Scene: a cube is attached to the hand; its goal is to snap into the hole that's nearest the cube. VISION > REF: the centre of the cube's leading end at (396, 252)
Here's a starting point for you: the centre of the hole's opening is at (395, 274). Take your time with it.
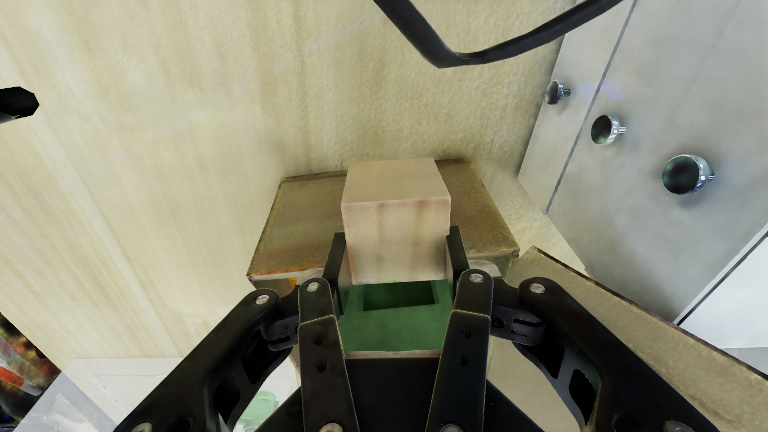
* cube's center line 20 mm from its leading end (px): (395, 222)
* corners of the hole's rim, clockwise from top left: (359, 250), (426, 243), (439, 303), (357, 311)
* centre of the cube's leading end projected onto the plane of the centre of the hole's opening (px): (400, 287)
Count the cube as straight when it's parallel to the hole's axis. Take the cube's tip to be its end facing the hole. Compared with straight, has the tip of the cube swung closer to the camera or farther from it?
closer
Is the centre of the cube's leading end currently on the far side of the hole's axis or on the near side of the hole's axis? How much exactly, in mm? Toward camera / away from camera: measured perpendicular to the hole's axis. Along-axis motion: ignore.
12 mm to the near side
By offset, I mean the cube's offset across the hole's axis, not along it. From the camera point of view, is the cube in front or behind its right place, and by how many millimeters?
In front, 12 mm
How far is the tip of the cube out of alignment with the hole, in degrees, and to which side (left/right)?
3 degrees, left
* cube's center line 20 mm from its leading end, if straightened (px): (393, 225)
